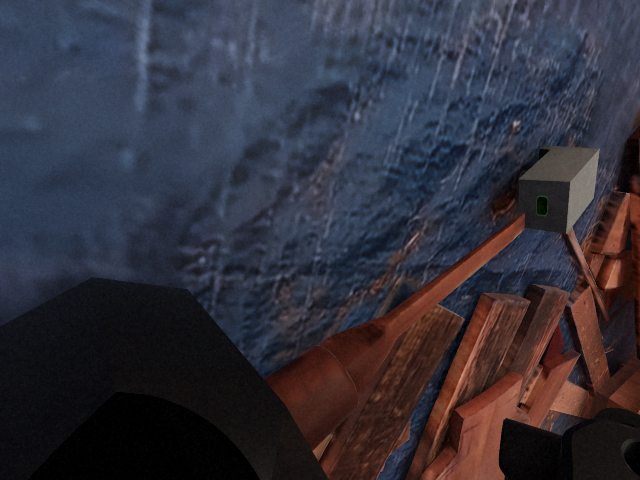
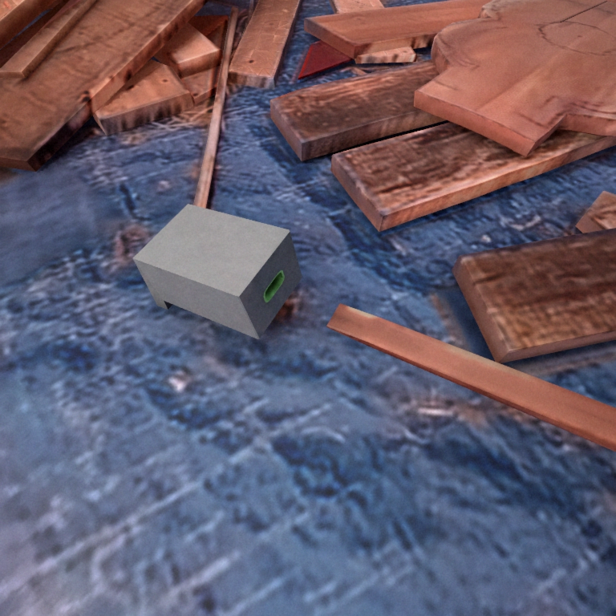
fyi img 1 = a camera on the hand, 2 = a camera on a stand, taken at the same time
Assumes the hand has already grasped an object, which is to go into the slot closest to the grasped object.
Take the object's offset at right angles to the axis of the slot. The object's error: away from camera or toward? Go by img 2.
Toward the camera.
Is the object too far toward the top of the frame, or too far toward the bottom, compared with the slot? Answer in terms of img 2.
Too far toward the bottom
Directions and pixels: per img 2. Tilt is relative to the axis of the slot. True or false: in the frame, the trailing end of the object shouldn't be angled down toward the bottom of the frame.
True
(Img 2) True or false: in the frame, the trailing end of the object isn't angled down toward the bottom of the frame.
False
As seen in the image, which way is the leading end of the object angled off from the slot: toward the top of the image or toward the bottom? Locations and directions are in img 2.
top
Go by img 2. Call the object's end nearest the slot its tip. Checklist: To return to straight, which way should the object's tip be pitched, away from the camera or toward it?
The tip should be pitched 7° away from the camera.
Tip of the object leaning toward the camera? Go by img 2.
Yes
